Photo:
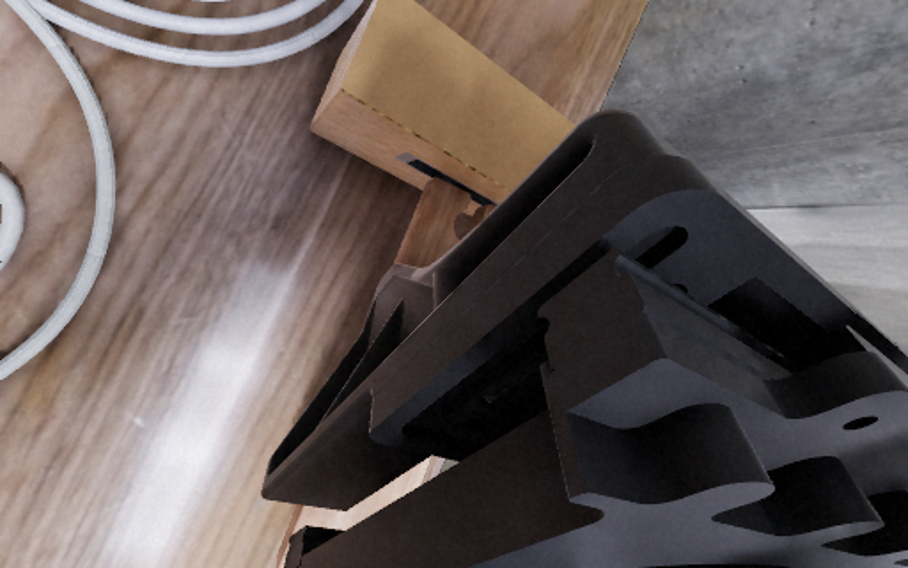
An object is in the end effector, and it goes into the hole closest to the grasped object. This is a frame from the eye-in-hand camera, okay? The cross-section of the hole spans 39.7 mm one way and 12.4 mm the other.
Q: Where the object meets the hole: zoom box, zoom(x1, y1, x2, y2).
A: zoom(330, 80, 600, 350)
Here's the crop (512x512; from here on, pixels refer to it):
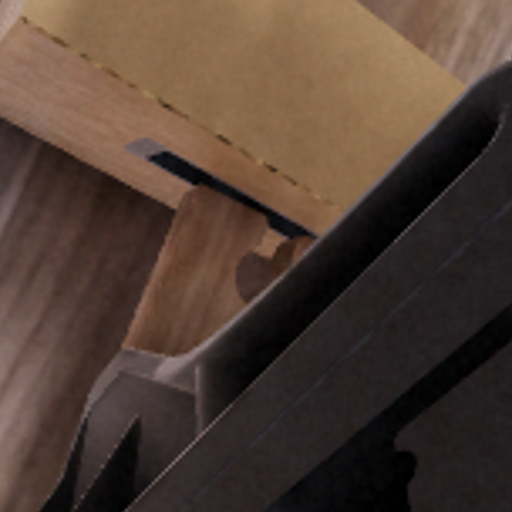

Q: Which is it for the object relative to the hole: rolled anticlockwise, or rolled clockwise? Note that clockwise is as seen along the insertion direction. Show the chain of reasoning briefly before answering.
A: Across its leading end, its midline runs from [192, 185] to [353, 267]
Matched to the hole, that would run from [197, 183] to [346, 268]
So it's rolled about 8° anticlockwise
Final answer: anticlockwise

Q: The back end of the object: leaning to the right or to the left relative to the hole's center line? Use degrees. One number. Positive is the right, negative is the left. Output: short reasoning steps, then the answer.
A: Leading end at [276, 228]
10 mm back along its center line: [258, 273]
If it were straight, that would be at [257, 273]
The difference has a component of 0.5 px to the right
At about 4.89 px/mm, that's 0.5 / 4.89 = 0.1 mm
Its back end leans asin(0.1 / 10) = 1° that way, so its leading end points to the left
Final answer: 1
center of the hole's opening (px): [238, 201]
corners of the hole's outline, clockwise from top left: [144, 157], [167, 150], [329, 242], [298, 243]
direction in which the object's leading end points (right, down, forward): [0.36, -0.93, 0.07]
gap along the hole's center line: 2.1 mm
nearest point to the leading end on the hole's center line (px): [234, 210]
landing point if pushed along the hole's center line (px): [279, 219]
